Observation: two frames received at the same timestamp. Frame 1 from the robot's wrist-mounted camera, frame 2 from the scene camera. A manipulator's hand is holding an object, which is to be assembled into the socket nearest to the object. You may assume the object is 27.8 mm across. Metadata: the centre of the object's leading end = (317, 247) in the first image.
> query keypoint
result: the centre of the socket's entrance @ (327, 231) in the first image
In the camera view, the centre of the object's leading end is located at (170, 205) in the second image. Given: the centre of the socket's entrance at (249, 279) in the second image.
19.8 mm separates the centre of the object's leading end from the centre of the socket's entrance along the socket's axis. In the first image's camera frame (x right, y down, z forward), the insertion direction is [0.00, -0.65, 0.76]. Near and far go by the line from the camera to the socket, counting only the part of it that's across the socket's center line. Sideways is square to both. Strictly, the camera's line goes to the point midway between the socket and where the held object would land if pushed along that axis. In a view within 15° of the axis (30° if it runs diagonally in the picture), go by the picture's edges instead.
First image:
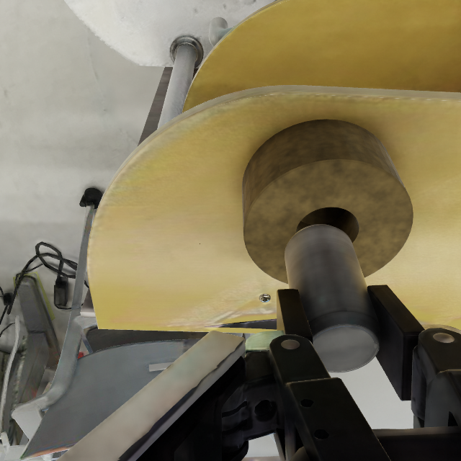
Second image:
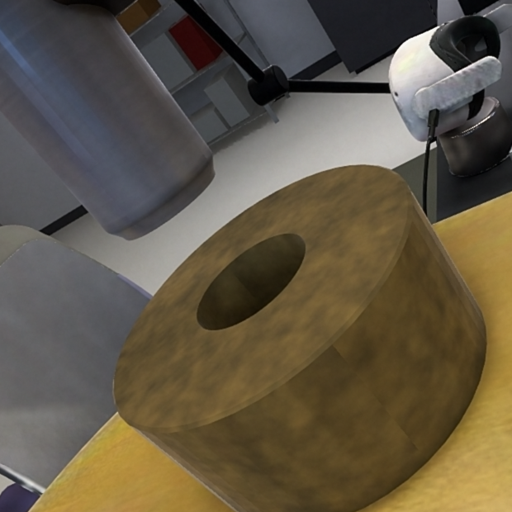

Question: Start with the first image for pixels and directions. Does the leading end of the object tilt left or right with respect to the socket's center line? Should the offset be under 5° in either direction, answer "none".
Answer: none

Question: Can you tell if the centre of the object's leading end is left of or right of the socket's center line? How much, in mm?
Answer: left, 5.7 mm

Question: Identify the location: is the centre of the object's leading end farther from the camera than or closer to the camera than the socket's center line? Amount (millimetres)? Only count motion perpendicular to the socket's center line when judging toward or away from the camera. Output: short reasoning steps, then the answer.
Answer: The first image: leading end at (317, 247), socket at (327, 231)
The second image: leading end at (170, 205), socket at (249, 279)
Let g be the gap along the axis, d the offset away from the first image's camera, and s the offset to the right in the first image
s ≈ -5.7 mm
In the first image it looks 5.3 mm out along the axis: 0.67 g + 0.74 d + 0.01 s = 5.3
In the second image it looks 22.9 mm out along the axis: 0.91 g - 0.4 d - 0.11 s = 22.9
Solving: g = 19.8 mm, d = -10.7 mm
So: closer, 10.7 mm

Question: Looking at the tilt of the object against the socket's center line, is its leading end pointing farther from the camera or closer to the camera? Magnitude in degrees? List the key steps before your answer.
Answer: If it were straight, the object would be seen about 43° from end-on
It's seen about 39° from end-on
Its tail end leans 43 - 39 = 4° closer to the camera, so its leading end points farther from the camera
So: farther, 4°
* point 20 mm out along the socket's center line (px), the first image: (334, 262)
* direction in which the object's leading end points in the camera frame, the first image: [0.00, -0.58, 0.81]
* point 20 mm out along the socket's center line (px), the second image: (189, 208)
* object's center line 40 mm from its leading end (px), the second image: (30, 30)
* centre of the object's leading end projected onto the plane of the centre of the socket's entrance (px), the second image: (227, 270)
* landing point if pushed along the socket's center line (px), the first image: (310, 217)

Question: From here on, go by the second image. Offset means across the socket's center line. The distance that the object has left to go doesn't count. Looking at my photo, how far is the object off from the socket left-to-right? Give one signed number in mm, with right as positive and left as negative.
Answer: -2.4 mm

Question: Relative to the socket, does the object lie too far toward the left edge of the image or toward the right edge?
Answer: It lies too far toward the left edge.
